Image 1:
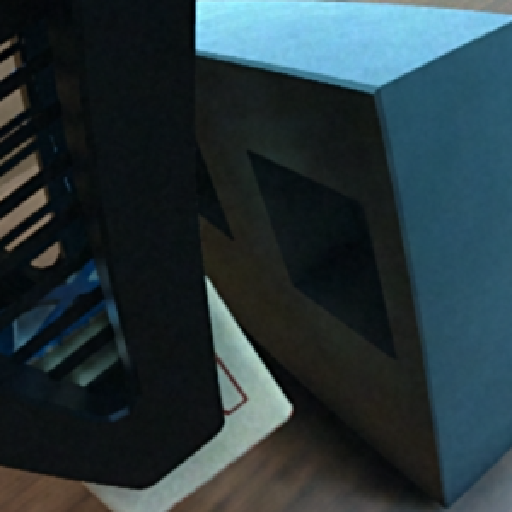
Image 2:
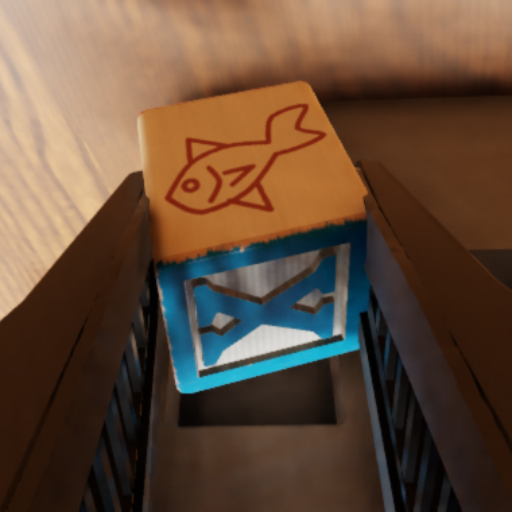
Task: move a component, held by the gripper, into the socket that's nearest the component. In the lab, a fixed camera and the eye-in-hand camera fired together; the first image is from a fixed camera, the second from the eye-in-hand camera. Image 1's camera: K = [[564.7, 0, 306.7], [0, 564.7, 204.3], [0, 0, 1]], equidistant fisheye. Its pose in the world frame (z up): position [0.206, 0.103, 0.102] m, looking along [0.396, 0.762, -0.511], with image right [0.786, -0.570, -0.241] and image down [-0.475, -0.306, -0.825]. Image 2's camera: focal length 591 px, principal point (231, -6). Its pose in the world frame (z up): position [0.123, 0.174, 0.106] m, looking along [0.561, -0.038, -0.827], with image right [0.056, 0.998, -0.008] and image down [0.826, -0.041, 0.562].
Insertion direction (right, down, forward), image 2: [0.06, 0.83, 0.56]
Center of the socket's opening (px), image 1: (319, 253)
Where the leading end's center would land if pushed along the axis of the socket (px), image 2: (256, 342)
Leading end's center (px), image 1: (210, 307)
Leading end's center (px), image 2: (253, 283)
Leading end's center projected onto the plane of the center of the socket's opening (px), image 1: (314, 241)
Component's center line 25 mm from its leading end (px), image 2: (246, 178)
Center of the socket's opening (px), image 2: (252, 330)
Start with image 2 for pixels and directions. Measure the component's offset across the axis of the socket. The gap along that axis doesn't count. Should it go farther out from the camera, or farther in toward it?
Farther out from the camera, 2.3 mm.
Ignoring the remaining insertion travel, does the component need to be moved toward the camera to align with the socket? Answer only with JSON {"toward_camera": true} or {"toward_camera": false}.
{"toward_camera": false}
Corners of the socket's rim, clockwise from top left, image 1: (245, 148), (363, 203), (397, 362), (292, 285)
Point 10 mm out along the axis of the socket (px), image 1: (271, 285)
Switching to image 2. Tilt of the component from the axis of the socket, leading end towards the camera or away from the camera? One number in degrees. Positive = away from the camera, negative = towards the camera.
-4.9
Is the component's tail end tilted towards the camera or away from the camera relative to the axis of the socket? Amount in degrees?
Away, 4.9°
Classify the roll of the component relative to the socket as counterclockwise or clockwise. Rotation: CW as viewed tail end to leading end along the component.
Counterclockwise
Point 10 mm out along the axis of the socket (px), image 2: (250, 303)
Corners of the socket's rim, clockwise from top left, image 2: (178, 257), (324, 253), (347, 424), (163, 426)
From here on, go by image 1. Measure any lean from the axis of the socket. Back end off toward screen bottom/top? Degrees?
Toward screen bottom, 3.9°
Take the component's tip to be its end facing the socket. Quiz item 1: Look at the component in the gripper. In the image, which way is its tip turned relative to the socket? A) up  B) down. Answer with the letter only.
A
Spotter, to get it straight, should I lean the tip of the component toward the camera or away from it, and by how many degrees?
Away from the camera, 2.9°
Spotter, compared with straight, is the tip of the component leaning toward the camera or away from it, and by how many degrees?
Toward the camera, 2.9°
